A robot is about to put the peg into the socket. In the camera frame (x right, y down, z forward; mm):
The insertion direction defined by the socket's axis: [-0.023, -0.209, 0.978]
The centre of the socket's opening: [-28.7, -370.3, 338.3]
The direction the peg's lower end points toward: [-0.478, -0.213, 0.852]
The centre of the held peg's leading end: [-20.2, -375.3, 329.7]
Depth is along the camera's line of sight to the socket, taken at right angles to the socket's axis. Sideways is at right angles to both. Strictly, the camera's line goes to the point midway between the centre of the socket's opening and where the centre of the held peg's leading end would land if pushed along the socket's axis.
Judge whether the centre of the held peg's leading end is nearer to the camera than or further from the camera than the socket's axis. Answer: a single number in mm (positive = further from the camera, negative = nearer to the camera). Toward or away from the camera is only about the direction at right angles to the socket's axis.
6
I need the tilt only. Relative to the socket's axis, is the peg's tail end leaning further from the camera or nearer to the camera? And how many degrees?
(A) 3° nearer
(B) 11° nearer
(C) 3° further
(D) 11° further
A
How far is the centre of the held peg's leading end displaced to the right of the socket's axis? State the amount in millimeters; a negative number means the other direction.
9
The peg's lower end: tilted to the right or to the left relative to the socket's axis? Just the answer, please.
Left
